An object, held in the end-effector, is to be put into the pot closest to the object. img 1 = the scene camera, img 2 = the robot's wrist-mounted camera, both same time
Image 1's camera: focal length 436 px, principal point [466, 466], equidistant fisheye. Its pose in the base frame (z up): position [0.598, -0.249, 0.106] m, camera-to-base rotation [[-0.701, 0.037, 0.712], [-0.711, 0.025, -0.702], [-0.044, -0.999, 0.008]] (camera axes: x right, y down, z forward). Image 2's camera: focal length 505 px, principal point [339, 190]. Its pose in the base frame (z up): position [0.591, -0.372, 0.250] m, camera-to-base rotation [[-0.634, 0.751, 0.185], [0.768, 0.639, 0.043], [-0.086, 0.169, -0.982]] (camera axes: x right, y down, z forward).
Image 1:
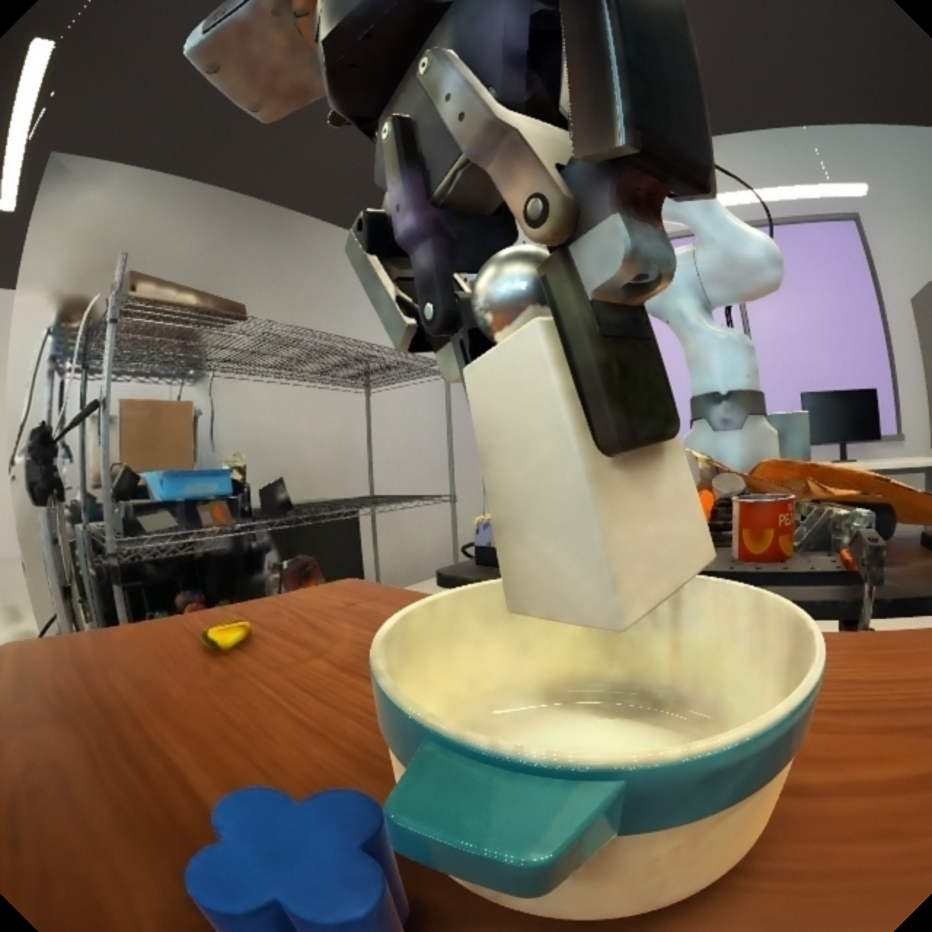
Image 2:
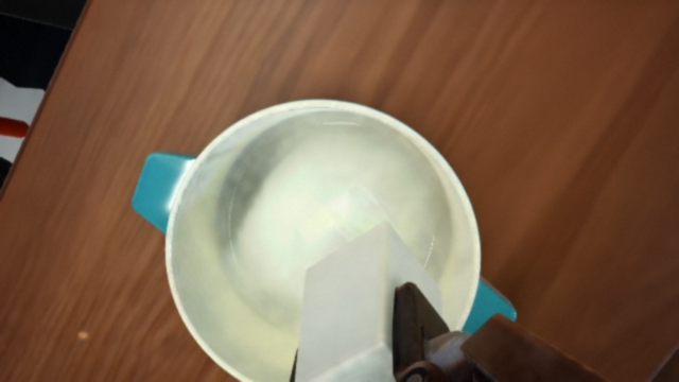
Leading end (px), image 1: [613, 589]
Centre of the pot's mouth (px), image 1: [598, 622]
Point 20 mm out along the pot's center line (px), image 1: [599, 552]
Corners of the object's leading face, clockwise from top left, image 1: [505, 613], [607, 560], [719, 558], [622, 637]
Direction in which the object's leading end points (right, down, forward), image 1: [0.27, 0.96, -0.02]
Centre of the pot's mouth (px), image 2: [318, 261]
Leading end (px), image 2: [373, 280]
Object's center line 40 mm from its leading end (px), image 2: [372, 358]
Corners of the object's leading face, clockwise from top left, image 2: [304, 268], [386, 217], [443, 291], [362, 336]
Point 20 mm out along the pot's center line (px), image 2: [311, 279]
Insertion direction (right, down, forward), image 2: [0.09, -0.17, 0.98]
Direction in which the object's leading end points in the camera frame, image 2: [0.07, -0.39, 0.92]
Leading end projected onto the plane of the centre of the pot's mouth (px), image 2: [374, 266]
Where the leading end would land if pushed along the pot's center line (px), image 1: [610, 654]
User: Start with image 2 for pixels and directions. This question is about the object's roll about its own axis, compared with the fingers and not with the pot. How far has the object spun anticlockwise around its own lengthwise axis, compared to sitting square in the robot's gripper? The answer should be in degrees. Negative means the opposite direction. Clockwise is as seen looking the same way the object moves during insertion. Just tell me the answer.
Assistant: -1
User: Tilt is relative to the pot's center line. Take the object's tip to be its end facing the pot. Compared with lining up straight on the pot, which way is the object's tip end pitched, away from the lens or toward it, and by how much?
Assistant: Toward the lens, 13°
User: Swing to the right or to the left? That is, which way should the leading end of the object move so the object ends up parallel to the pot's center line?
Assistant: Right
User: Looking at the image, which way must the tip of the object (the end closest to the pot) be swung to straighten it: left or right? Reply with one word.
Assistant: right
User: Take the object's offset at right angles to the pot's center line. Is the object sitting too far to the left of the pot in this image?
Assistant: No
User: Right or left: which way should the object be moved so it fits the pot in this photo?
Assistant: left
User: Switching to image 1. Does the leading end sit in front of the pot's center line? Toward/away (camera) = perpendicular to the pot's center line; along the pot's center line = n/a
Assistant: Yes
